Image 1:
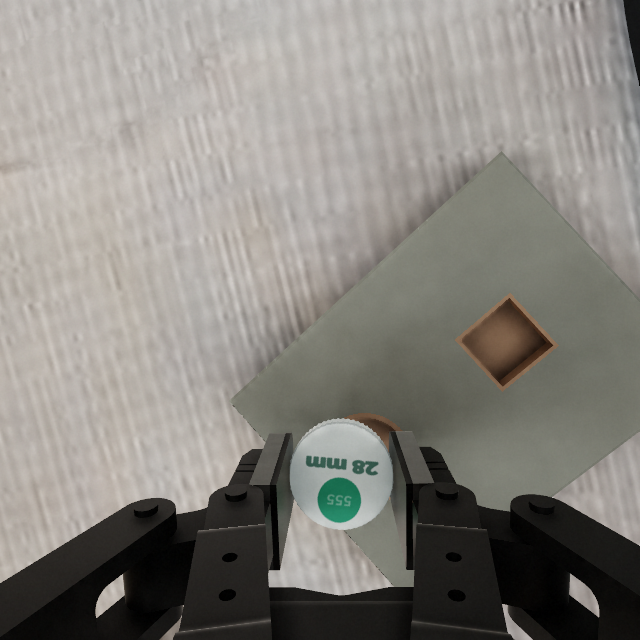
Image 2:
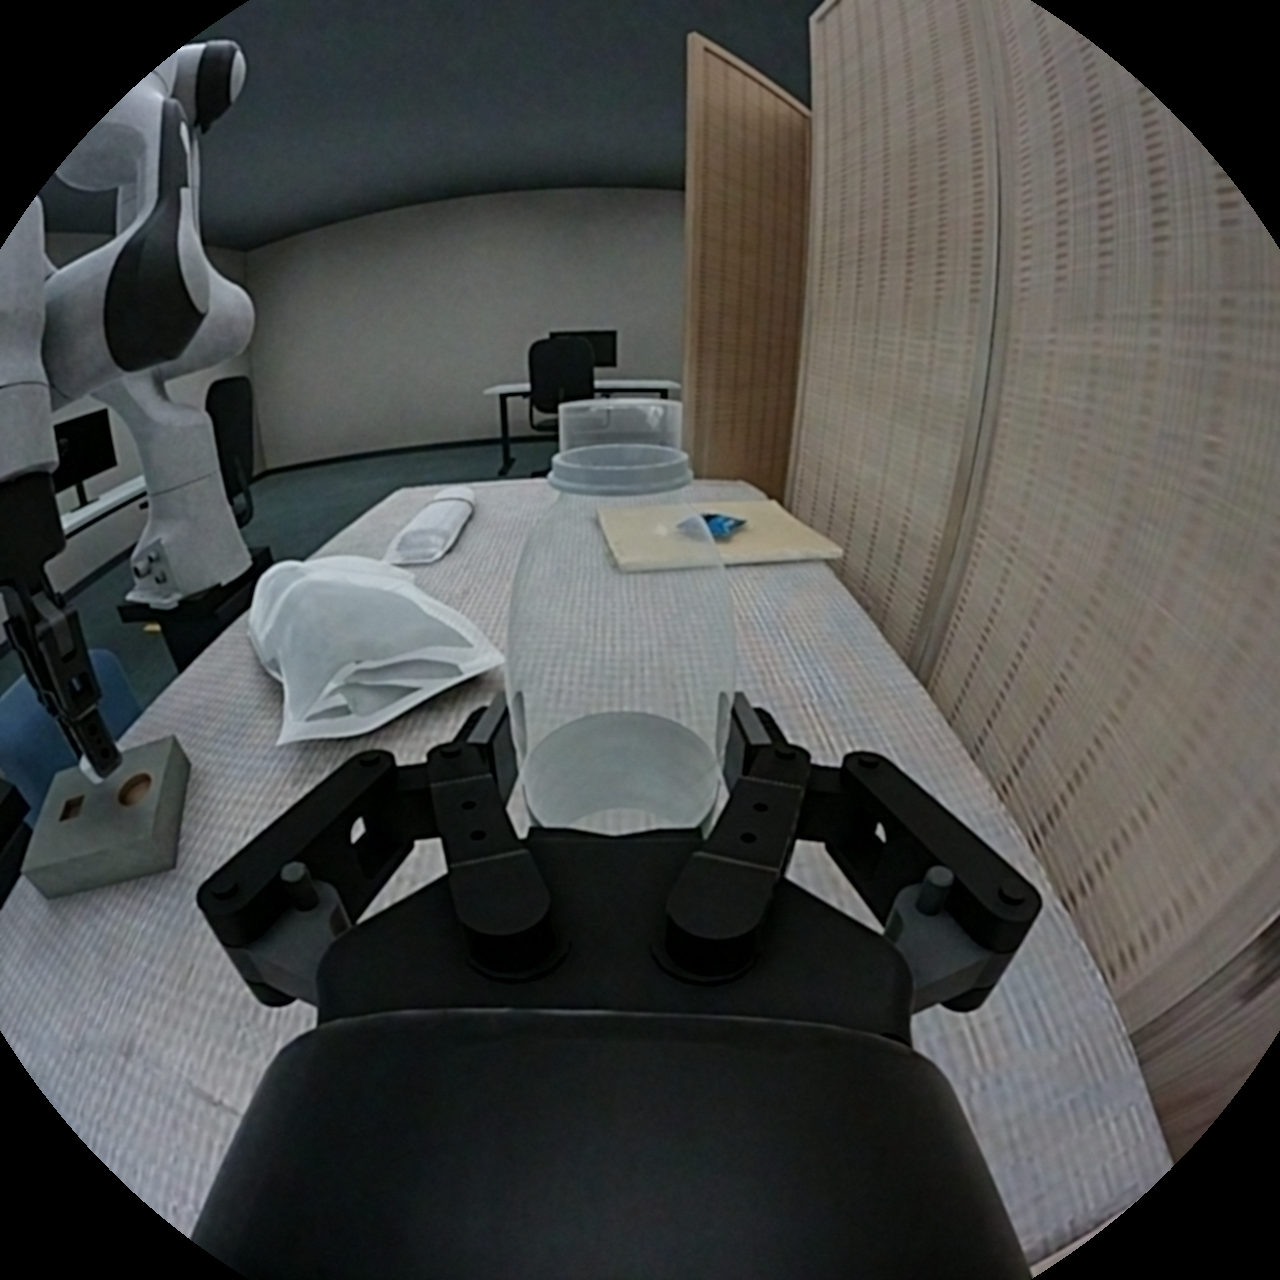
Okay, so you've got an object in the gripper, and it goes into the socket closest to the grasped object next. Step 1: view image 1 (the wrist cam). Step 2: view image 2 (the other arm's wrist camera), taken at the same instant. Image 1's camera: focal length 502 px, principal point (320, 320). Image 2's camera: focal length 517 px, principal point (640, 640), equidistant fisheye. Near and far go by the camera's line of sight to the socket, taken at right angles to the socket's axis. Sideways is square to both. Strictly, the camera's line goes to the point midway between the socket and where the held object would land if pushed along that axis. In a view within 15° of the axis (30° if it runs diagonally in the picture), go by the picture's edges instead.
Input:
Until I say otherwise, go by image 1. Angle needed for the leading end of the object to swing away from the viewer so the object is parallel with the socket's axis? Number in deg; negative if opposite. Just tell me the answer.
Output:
-15.2

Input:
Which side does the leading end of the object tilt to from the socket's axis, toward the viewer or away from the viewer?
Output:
Away

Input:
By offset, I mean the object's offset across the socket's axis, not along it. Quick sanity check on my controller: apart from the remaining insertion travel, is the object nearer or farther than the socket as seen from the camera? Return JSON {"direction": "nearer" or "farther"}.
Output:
{"direction": "nearer"}

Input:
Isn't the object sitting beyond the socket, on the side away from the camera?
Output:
No

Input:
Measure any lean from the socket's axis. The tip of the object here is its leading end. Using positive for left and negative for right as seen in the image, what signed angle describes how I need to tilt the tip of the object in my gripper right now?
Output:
-2.8°

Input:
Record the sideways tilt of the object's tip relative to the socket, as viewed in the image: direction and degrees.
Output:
Left, 2.8°
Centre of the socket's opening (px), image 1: (365, 459)
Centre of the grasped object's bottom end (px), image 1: (341, 468)
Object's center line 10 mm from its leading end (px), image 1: (341, 472)
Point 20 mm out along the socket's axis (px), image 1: (362, 480)
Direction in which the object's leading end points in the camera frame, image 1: [0.04, 0.16, 0.99]
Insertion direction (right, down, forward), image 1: [0.15, -0.09, 0.99]
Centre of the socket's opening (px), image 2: (134, 789)
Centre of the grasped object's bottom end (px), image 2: (105, 763)
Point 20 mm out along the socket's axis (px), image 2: (119, 766)
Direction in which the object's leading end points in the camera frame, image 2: [0.14, 0.71, 0.69]
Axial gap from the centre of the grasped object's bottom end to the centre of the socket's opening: 32 mm
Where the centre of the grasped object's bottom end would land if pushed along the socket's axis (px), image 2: (130, 800)
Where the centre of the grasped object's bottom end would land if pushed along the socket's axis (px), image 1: (350, 435)

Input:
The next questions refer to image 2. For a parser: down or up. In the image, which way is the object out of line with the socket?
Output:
down

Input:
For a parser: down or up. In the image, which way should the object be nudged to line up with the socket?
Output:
up
